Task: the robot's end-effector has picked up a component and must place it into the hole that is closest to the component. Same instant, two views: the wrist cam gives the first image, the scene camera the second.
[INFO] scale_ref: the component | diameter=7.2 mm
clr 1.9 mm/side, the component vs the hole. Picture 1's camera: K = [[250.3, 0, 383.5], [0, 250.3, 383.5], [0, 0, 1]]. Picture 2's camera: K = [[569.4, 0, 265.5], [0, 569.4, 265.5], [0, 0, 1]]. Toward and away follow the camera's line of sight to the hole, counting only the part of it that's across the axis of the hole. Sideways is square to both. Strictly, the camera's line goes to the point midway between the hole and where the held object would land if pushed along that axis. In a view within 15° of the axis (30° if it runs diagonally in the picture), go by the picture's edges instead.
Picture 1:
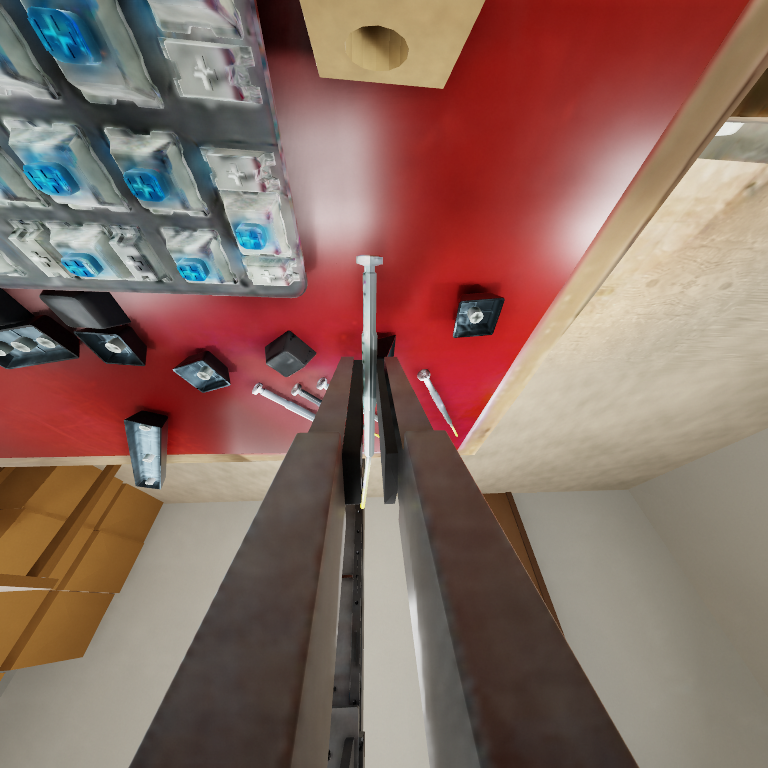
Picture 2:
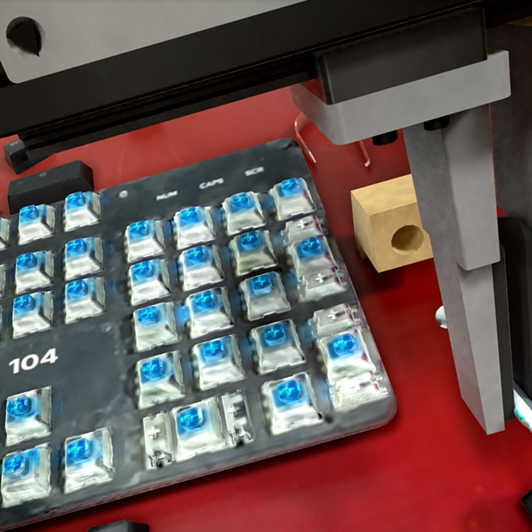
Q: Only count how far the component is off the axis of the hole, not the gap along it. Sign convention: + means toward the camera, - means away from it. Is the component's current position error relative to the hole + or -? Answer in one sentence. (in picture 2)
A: The error is -.
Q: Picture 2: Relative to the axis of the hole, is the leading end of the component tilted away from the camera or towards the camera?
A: Away
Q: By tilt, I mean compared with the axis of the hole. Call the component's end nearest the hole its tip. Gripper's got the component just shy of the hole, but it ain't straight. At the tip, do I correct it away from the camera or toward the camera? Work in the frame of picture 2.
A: Toward
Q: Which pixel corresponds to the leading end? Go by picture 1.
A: [369, 255]
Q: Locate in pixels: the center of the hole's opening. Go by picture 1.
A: [376, 50]
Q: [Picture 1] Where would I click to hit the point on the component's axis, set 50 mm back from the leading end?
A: [367, 416]
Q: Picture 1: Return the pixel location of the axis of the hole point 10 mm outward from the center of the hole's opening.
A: [375, 129]
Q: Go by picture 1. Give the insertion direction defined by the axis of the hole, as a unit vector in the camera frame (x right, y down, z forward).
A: [0.04, -0.88, -0.46]
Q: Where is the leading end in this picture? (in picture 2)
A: [446, 314]
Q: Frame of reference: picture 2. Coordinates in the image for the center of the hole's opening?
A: [407, 240]
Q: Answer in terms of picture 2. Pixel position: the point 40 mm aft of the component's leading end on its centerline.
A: [516, 403]
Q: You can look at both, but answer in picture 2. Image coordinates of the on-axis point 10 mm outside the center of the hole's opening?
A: [418, 253]
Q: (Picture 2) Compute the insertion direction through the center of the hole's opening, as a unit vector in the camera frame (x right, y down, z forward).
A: [-0.13, -0.47, 0.88]
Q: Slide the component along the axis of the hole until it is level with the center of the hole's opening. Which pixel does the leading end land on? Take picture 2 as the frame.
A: [408, 263]
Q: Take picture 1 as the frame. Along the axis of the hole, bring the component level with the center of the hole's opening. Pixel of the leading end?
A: [371, 81]
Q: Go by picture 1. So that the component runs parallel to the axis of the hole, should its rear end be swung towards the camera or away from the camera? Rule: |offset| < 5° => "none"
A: none
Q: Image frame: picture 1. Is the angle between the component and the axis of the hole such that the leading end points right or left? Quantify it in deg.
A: 0°
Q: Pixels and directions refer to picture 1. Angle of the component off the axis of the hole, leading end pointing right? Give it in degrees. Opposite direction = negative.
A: 0
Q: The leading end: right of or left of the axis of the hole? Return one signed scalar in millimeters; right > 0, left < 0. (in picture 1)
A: -1
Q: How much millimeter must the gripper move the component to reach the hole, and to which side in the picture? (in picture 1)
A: 1 mm to the right
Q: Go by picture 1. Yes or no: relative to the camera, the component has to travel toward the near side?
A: Yes
